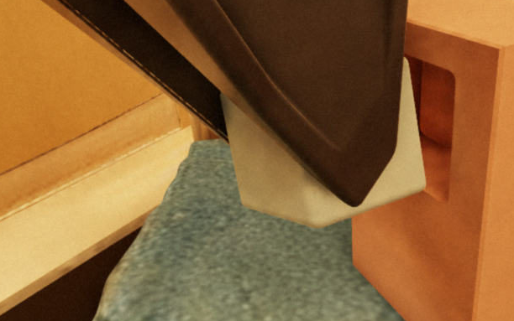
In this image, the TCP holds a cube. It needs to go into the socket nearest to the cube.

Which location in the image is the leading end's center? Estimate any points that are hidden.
[371, 122]

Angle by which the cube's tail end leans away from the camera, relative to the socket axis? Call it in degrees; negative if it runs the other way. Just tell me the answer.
-10

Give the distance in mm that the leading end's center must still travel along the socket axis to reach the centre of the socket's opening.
6.8 mm

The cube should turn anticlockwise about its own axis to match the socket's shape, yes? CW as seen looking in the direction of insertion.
no

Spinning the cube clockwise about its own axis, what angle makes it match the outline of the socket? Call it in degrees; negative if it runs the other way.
+19

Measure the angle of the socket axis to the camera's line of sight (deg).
57°

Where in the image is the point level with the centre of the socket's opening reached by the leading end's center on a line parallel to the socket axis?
[402, 113]

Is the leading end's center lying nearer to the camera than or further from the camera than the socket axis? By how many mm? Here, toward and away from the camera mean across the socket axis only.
nearer, 0.4 mm

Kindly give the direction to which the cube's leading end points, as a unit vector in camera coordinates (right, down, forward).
[0.88, -0.20, 0.42]

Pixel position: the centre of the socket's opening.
[402, 117]

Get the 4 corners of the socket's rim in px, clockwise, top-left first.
[362, 37], [457, 73], [447, 207], [363, 148]

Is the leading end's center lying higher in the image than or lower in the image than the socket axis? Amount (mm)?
higher, 0.6 mm

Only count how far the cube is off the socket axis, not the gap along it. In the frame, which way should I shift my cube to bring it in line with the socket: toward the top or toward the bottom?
bottom
